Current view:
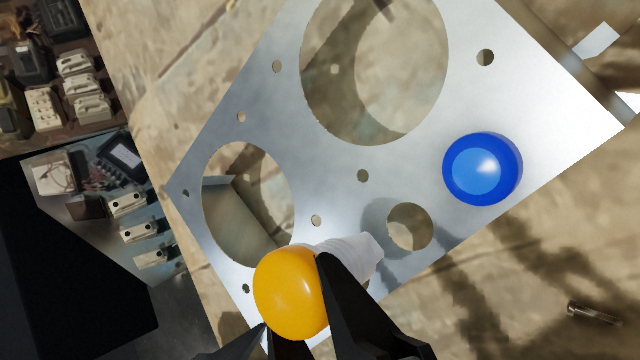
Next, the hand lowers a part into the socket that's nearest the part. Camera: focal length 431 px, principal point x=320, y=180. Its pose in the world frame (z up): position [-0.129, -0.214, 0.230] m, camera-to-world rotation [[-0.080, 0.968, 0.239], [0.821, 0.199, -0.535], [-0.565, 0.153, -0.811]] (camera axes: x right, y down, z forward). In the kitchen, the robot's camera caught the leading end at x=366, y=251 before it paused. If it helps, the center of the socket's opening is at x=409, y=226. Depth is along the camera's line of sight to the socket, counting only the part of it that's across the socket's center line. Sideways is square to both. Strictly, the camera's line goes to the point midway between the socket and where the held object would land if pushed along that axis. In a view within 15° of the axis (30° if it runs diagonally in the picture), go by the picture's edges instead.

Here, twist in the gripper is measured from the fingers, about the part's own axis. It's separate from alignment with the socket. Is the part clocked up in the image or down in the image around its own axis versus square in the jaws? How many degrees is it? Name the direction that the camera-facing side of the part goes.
down, 1°
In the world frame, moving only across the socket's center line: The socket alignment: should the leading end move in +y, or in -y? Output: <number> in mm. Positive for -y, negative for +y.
-3.8
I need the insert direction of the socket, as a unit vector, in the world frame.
[0.00, 0.00, -1.00]
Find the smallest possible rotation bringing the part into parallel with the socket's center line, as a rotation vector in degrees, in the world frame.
[-1, 1, 0]
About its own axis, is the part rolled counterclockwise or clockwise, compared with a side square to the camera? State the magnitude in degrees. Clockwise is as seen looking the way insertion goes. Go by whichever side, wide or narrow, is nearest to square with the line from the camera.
counterclockwise, 11°
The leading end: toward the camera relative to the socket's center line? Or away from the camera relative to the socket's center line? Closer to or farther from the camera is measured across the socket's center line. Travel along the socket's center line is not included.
away
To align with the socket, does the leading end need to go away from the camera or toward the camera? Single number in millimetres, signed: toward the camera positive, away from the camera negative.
5.0
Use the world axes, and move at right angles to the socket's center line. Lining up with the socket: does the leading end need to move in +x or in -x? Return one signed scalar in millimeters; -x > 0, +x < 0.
3.2
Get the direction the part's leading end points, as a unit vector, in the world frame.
[0.01, 0.02, -1.00]
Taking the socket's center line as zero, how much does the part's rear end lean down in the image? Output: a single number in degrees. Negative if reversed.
-1
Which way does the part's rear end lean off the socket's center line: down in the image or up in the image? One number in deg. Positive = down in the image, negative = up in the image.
-1
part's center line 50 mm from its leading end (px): x=280, y=299
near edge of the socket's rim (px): x=429, y=214
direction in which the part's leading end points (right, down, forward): [0.58, -0.14, 0.80]
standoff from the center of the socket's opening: 30.3 mm
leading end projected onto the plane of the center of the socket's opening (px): x=400, y=231
